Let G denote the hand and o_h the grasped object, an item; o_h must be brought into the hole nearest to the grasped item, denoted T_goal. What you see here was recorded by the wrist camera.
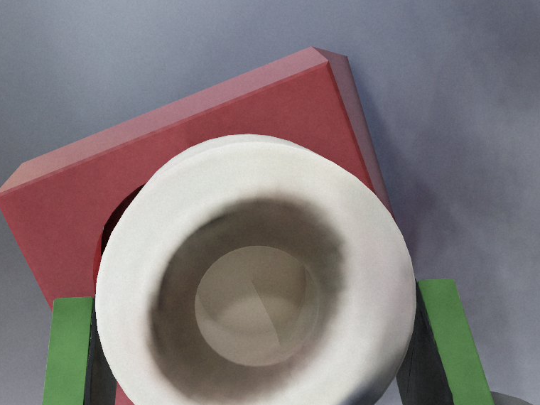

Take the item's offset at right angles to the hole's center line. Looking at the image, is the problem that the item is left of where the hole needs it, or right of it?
It's right of it.

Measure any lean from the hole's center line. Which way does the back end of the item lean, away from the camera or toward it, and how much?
Toward the camera, 8 degrees.

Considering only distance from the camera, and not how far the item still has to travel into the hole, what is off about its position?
It is too close to the camera
